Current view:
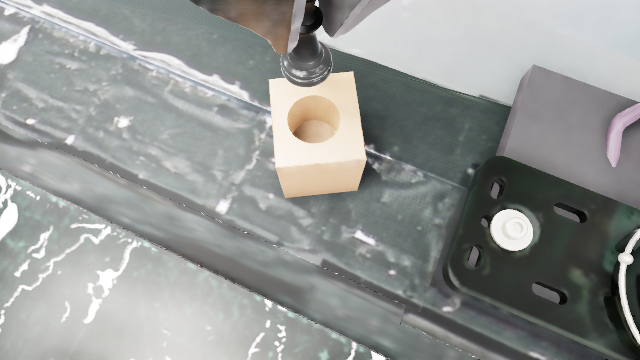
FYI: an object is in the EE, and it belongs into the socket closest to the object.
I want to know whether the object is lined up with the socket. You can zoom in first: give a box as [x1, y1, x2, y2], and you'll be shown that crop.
[160, 0, 380, 220]
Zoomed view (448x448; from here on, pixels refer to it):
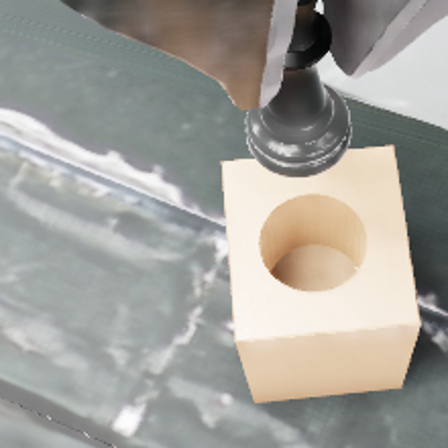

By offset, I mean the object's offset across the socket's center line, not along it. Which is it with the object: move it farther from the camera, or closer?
Move it closer to the camera, 7.7 mm.

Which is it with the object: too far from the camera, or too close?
Too far from the camera, 7.7 mm.

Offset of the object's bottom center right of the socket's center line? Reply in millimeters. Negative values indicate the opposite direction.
-1.9

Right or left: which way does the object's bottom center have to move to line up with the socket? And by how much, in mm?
right, 1.9 mm

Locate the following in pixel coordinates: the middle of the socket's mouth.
x=313, y=242

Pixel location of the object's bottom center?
x=299, y=136

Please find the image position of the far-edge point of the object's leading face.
x=297, y=94

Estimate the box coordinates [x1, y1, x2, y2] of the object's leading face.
[247, 94, 350, 179]

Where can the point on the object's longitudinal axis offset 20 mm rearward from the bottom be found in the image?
x=292, y=58

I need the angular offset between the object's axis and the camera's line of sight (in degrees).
38 degrees

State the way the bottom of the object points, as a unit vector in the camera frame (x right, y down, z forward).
[0.02, 0.37, 0.93]

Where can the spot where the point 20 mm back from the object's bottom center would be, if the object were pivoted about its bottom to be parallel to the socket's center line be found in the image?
x=295, y=65

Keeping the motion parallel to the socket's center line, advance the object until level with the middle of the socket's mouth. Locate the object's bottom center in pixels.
x=303, y=210
